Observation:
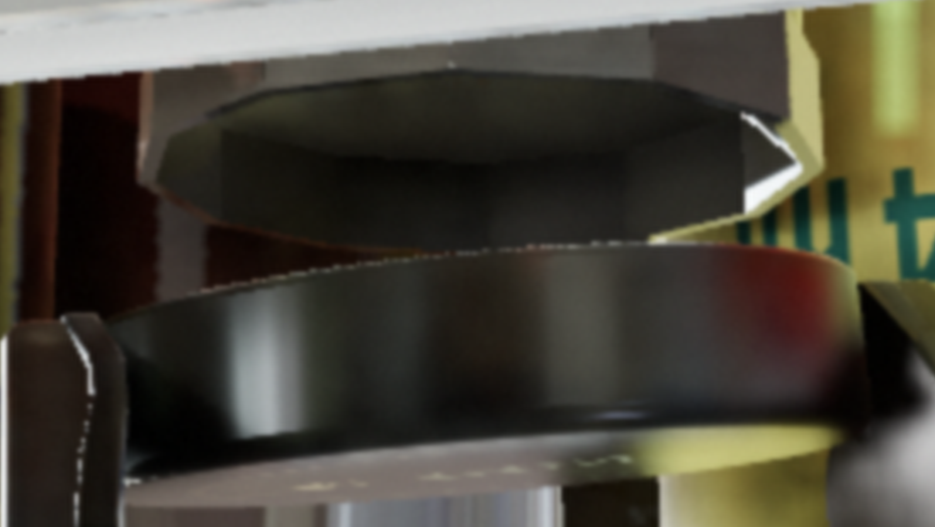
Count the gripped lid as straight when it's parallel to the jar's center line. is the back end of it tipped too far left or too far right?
right
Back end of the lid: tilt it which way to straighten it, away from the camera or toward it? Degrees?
Toward the camera, 4.2°
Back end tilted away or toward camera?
away
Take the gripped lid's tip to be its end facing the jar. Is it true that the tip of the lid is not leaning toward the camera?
No
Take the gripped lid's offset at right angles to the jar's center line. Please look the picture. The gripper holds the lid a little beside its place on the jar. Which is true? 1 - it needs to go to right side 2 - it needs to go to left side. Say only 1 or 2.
1
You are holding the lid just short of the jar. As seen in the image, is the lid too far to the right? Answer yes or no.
No
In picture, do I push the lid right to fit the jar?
Yes
